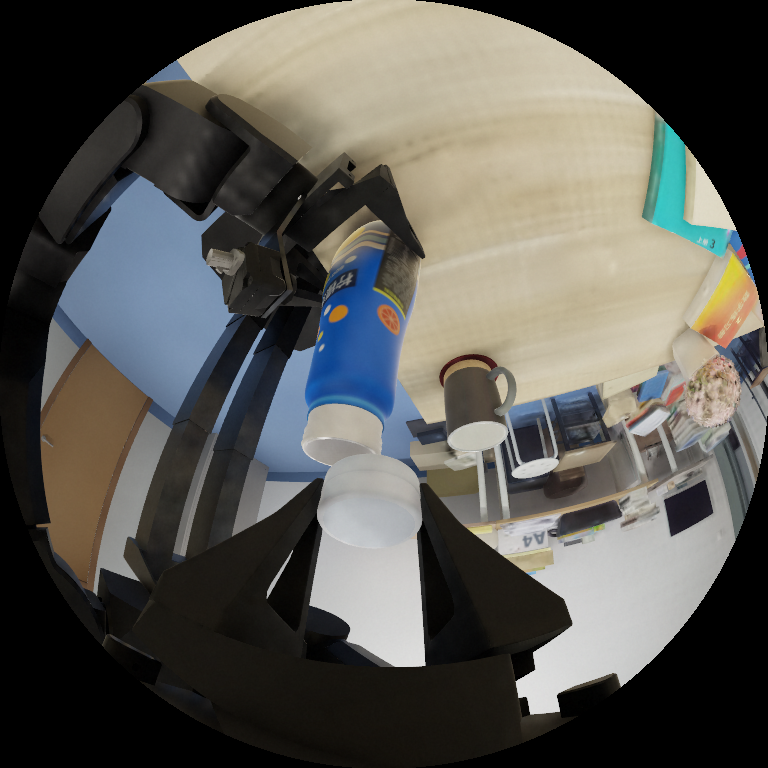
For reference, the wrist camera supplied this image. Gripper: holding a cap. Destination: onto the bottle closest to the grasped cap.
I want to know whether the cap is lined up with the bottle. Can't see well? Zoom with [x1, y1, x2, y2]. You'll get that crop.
[260, 400, 480, 620]
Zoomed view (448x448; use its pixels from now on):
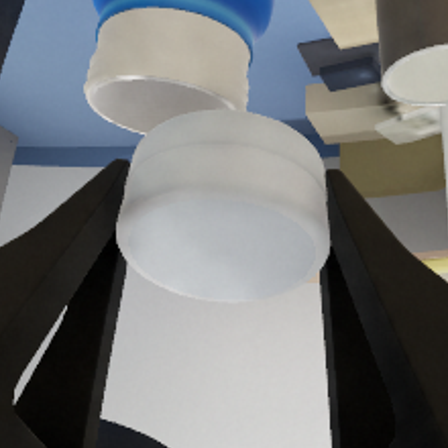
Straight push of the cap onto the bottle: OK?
Not yet. Tilt the cap's rear end 25° away from the camera, pivoting on its leading end. Move the cap 15 mm left and 5 mm towards the camera. Then push it straight on.
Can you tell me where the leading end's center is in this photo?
(227, 178)
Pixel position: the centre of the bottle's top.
(163, 111)
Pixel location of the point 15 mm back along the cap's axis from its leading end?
(223, 234)
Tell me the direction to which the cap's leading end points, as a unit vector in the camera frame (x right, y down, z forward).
[0.02, -0.44, 0.90]
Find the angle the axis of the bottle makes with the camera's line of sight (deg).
68
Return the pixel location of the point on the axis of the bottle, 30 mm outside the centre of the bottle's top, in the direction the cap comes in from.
(143, 250)
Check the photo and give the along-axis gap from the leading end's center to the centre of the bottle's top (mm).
12
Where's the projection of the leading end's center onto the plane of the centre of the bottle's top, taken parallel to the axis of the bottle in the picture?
(232, 129)
